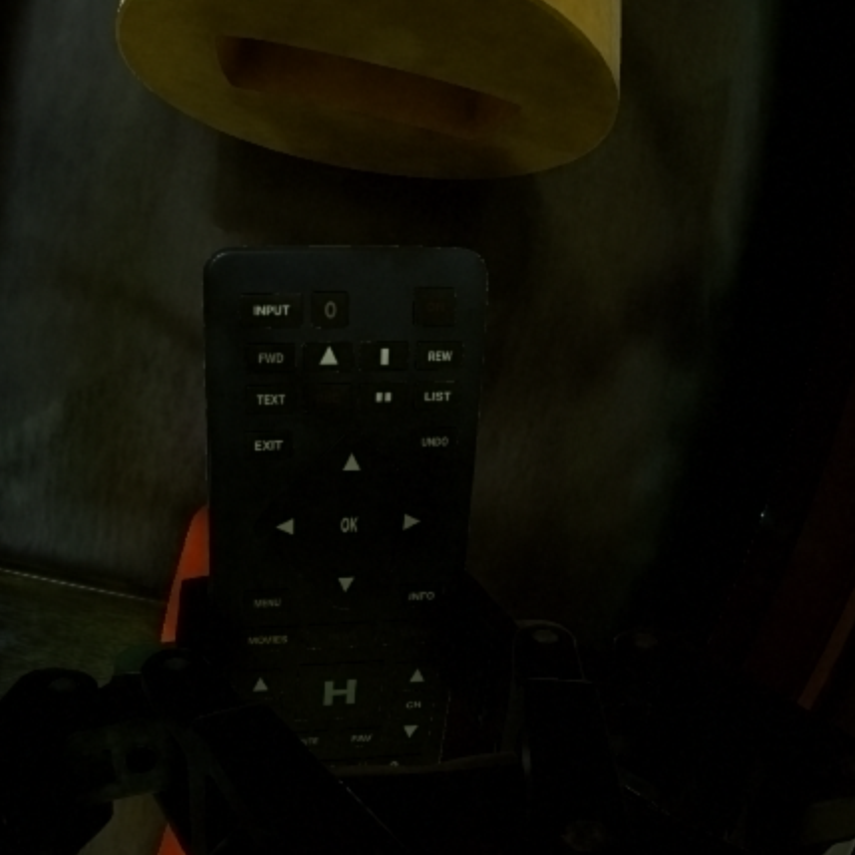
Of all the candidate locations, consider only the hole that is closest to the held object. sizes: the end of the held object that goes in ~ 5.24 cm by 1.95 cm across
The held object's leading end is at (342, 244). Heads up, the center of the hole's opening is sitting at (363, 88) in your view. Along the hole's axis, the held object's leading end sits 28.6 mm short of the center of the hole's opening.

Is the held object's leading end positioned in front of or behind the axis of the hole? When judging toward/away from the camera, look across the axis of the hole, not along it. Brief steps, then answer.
Leading end at (342, 244), hole at (363, 88)
Gap along the axis ≈ 28.6 mm
Pushed straight in, it lands at (364, 109)
Its miss has a component of 19.8 px away from the viewer
Scale that way ≈ 2.16 px/mm
Offset = 19.8 / 2.16 = 9.2 mm
=> behind
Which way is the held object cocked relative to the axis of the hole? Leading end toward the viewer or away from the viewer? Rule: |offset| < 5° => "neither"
toward
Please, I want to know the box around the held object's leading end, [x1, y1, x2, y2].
[213, 243, 473, 248]
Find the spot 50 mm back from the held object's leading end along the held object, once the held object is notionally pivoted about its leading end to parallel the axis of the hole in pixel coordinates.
(293, 505)
